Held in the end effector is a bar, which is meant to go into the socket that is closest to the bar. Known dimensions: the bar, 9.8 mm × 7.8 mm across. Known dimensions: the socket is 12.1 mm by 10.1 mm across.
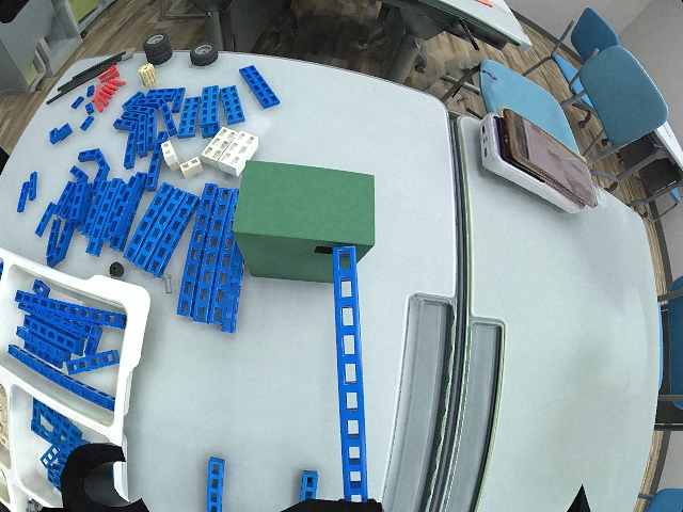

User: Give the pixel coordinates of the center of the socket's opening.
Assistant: [328, 250]
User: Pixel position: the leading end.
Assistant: [344, 249]
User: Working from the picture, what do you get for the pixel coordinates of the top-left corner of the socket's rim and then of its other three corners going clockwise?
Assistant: [316, 245], [343, 248], [339, 255], [313, 252]
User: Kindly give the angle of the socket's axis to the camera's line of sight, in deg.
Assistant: 72 degrees
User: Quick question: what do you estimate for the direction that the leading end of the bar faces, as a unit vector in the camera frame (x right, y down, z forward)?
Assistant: [-0.05, -0.95, 0.30]
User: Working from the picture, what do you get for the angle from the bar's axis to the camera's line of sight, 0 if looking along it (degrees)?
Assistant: 71 degrees
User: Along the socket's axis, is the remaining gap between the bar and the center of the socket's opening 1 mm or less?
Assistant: Yes
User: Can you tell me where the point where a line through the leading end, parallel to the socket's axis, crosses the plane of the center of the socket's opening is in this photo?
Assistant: [344, 247]
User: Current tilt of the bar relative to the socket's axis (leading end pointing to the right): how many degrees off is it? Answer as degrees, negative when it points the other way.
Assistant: -5
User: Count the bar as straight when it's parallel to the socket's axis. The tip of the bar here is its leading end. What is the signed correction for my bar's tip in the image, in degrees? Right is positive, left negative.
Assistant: 5°
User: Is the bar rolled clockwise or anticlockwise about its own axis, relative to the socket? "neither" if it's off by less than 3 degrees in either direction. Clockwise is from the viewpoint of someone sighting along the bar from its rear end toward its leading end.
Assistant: Anticlockwise
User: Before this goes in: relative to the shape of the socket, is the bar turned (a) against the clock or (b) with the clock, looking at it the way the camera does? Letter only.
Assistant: a
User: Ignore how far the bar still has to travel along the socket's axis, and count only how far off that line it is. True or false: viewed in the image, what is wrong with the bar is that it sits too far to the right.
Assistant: True
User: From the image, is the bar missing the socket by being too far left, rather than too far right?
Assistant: No
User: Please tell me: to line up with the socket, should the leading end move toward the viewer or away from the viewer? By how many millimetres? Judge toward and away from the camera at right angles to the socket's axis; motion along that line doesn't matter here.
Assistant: Away, 6 mm
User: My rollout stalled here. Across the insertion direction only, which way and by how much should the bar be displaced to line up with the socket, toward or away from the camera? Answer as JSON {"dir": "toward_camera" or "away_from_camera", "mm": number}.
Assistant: {"dir": "away_from_camera", "mm": 6}
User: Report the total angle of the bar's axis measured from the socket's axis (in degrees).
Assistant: 5 degrees
